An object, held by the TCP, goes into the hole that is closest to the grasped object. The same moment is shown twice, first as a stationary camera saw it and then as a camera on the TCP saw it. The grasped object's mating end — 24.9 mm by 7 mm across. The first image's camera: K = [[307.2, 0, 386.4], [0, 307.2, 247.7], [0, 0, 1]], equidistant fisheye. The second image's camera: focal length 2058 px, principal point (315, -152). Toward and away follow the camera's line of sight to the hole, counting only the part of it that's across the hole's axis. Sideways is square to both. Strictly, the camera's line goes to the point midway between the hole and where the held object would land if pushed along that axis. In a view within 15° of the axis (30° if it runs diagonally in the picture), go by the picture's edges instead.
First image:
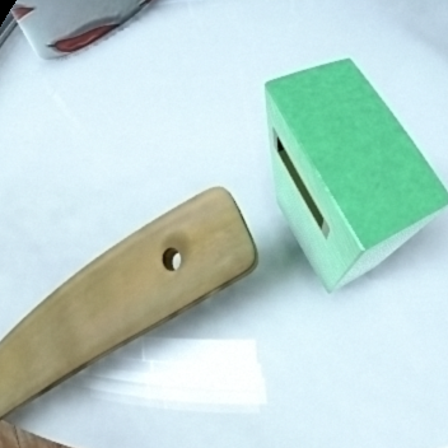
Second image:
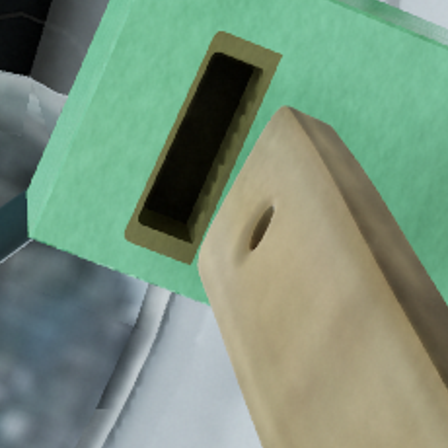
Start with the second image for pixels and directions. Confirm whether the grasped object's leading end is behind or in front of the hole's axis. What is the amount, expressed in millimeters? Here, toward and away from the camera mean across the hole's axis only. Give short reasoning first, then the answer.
The second image: leading end at (257, 186), hole at (202, 146)
The first image: leading end at (244, 221), hole at (298, 181)
Let g be the gap along the axis, d the offset away from the second image's camera, and s the offset to the right in the second image
s ≈ 4.7 mm
In the second image it looks 7.5 mm out along the axis: 0.26 g + 0.96 d - 0.03 s = 7.5
In the first image it looks 17.4 mm out along the axis: 0.98 g + 0.2 d + 0.07 s = 17.4
Solving: g = 16.7 mm, d = 3.4 mm
Answer: 3.4 mm behind
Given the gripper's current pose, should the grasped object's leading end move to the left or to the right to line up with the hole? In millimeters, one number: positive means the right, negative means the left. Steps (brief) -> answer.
Leading end at (257, 186), hole at (202, 146)
Gap along the axis ≈ 16.8 mm
Pushed straight in, it lands at (242, 154)
Its miss has a component of 34.0 px to the right
Scale that way ≈ 7.18 px/mm
Offset = 34.0 / 7.18 = 4.7 mm
Answer: -4.7
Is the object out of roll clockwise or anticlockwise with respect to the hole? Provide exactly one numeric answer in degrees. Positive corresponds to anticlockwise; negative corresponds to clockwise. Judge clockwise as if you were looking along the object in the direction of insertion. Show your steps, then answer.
Across its leading end, its midline runs from (219, 257) to (294, 115)
Matched to the hole, that would run from (224, 259) to (289, 113)
So it's rolled about 4° clockwise
Answer: -4
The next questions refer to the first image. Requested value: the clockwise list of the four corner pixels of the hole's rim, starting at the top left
(276, 134), (324, 218), (321, 230), (277, 152)
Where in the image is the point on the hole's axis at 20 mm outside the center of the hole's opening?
(228, 216)
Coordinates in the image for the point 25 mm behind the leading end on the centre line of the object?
(166, 265)
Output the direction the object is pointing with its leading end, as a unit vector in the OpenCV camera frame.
[0.82, -0.46, 0.33]
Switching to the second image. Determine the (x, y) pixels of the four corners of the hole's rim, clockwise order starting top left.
(211, 48), (268, 71), (192, 244), (135, 222)
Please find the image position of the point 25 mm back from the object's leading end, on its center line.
(286, 247)
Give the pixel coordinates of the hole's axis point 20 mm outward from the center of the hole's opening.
(216, 184)
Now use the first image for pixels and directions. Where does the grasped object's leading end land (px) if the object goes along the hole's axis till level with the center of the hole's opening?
(299, 194)
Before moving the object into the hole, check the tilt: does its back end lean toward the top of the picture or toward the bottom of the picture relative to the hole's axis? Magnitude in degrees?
0 deg
